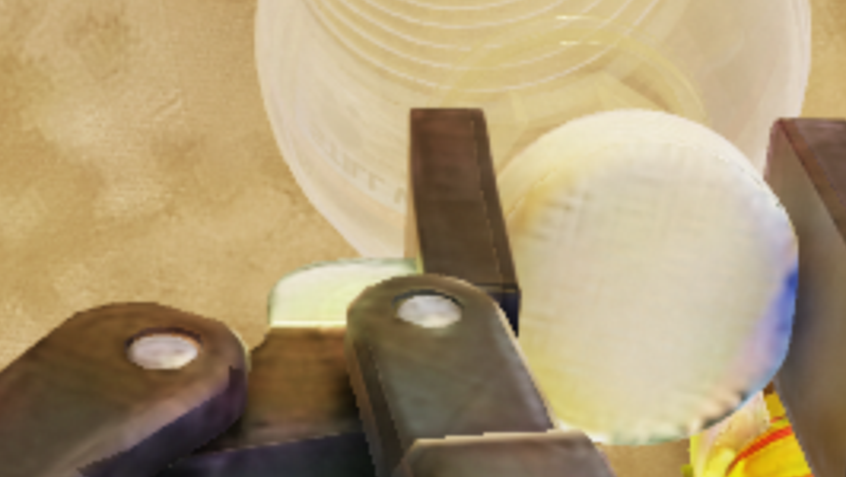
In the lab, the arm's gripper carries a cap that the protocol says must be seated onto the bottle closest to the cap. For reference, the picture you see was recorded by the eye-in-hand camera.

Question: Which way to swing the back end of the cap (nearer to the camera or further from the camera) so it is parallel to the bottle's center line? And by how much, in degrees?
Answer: Further, 8.7°
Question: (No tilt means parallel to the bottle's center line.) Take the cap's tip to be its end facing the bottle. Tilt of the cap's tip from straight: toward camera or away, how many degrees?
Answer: Away, 8.7°
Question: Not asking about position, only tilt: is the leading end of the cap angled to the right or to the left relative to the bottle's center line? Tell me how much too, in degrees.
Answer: Left, 3.0°
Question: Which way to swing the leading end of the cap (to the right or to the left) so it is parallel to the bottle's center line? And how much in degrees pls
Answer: Right, 3.0°
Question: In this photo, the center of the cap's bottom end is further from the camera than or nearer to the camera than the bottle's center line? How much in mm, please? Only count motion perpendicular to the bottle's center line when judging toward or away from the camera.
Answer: Further, 2 mm
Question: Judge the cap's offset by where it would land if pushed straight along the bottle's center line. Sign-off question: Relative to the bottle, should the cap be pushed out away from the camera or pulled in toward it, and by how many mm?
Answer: In toward the camera, 2 mm
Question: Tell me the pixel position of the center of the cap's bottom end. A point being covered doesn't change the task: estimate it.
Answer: [623, 262]
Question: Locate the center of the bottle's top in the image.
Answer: [581, 213]
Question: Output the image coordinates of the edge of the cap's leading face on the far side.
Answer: [668, 400]
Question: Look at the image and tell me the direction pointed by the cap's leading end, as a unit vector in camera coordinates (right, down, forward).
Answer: [0.01, -0.29, 0.96]
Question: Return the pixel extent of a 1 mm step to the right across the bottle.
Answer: 10.5
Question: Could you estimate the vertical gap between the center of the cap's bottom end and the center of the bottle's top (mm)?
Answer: 8 mm
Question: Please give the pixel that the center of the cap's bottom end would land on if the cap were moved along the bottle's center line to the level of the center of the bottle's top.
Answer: [610, 222]
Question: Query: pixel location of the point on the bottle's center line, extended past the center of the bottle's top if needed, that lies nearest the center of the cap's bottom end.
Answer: [593, 252]
